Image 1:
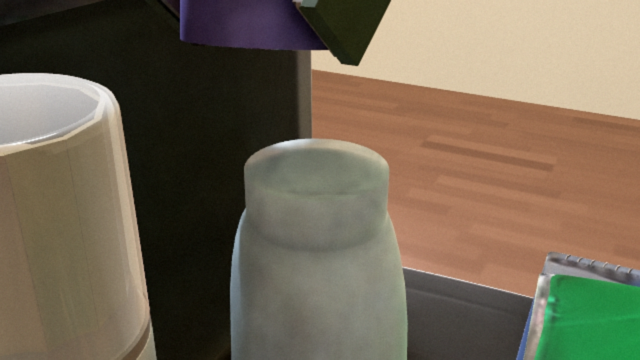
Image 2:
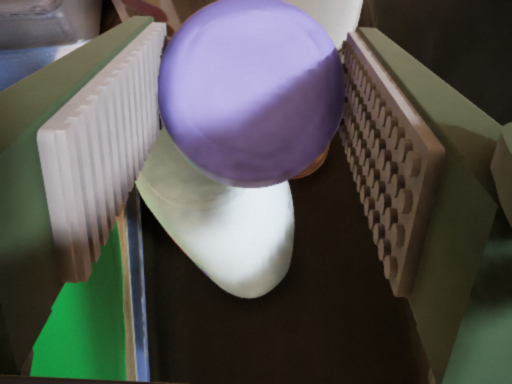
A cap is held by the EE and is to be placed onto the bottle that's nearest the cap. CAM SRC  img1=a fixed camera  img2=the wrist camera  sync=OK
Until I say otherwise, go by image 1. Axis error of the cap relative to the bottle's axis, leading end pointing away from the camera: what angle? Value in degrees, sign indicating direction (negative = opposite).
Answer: -11.9
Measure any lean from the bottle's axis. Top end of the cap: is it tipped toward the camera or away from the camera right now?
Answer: away
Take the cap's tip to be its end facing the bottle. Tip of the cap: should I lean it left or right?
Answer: Right.
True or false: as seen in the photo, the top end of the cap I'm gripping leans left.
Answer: False
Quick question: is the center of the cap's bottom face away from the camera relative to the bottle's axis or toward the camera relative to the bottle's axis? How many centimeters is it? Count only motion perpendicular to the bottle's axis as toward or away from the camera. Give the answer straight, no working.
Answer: away, 1.41 cm
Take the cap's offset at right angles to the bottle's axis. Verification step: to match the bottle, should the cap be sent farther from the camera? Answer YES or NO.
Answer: NO
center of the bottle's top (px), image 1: (316, 166)
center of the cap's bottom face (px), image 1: (262, 43)
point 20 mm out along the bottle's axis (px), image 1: (317, 93)
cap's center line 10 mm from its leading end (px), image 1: (264, 3)
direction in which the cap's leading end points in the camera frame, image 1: [-0.05, 0.97, 0.25]
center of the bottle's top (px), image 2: (192, 137)
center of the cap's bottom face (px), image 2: (250, 103)
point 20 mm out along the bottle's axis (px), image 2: (180, 107)
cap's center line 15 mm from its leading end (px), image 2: (251, 84)
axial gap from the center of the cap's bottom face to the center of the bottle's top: 2.89 cm
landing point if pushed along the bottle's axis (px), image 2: (255, 147)
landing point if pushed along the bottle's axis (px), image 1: (266, 145)
